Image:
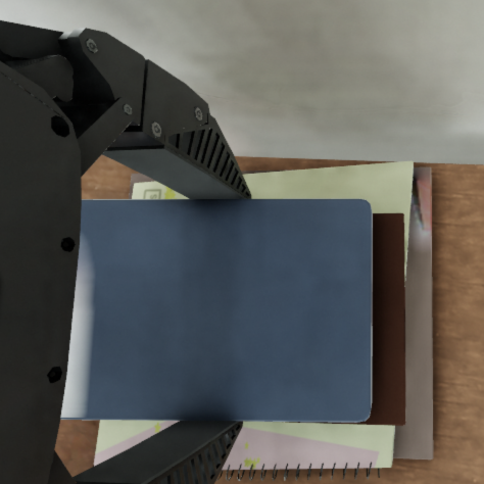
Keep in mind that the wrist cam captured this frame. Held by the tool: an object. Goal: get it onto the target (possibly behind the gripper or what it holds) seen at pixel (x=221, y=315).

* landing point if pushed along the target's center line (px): [233, 305]
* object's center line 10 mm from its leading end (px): [215, 306]
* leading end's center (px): [224, 306]

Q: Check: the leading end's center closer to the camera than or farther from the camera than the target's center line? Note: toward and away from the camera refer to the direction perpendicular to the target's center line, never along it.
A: closer

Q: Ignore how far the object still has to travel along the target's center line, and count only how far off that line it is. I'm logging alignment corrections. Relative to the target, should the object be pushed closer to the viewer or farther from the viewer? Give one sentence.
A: It should be pushed farther from the viewer.

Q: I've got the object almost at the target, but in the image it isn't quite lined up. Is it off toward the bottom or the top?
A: top

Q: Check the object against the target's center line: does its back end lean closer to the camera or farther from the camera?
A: closer
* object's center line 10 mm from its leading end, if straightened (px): [213, 306]

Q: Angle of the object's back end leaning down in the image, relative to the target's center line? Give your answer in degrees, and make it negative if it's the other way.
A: 1

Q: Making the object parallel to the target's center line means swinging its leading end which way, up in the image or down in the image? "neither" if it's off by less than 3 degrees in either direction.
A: neither

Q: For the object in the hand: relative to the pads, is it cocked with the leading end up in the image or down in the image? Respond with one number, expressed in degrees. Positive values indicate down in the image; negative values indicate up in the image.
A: -1
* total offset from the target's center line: 8 mm
